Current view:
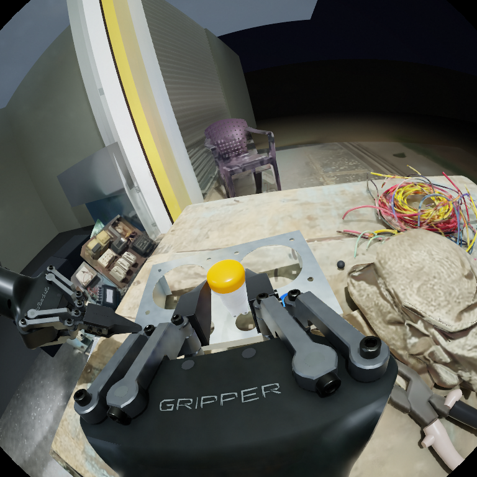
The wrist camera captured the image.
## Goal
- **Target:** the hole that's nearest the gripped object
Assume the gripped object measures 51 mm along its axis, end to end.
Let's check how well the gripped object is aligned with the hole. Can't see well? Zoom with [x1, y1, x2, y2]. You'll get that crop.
[190, 260, 290, 360]
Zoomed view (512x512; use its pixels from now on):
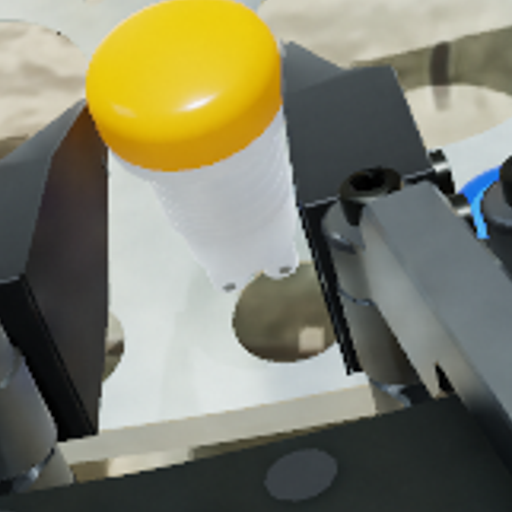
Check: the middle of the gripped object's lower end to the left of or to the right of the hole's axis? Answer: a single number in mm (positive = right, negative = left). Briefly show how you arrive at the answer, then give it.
Lower end at (253, 261), hole at (292, 310)
Gap along the axis ≈ 13.6 mm
Pushed straight in, it lands at (271, 305)
Its miss has a component of 17.6 px left
Scale that way ≈ 5.79 px/mm
Offset = 17.6 / 5.79 = 3.0 mm
=> -3.0
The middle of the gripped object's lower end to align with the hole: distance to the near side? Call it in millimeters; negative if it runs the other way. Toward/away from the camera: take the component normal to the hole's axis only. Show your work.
Lower end at (253, 261), hole at (292, 310)
Gap along the axis ≈ 13.6 mm
Pushed straight in, it lands at (271, 305)
Its miss has a component of 11.3 px to the far side
Scale that way ≈ 4.62 px/mm
Offset = 11.3 / 4.62 = 2.4 mm
=> 2.4
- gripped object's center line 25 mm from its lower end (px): (217, 167)
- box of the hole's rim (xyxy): [231, 259, 353, 363]
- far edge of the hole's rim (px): (273, 264)
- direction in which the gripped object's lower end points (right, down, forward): [0.22, 0.79, 0.57]
